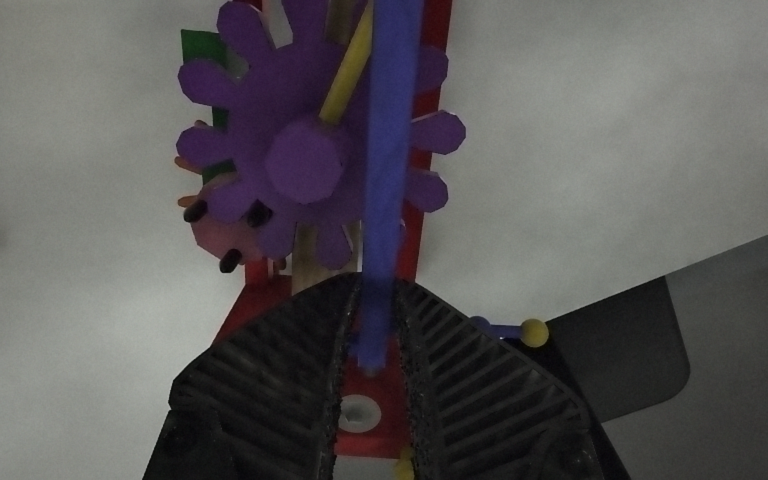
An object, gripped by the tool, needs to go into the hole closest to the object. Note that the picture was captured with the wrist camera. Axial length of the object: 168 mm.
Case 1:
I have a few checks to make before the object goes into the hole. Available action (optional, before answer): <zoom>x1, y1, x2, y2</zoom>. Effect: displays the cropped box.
<zoom>270, 260, 470, 460</zoom>
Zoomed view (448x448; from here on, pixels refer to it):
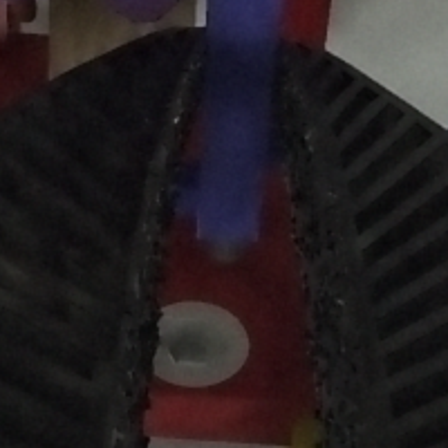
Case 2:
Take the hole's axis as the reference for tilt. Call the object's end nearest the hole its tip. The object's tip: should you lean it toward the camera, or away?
toward
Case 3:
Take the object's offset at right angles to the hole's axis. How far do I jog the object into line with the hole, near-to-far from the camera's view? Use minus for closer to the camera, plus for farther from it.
-7.8 mm
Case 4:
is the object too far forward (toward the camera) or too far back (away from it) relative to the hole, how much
too far back, 7.8 mm
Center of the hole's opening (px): (193, 343)
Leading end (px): (225, 251)
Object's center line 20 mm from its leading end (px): (232, 156)
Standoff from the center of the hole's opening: 9.4 mm
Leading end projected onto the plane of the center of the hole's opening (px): (220, 303)
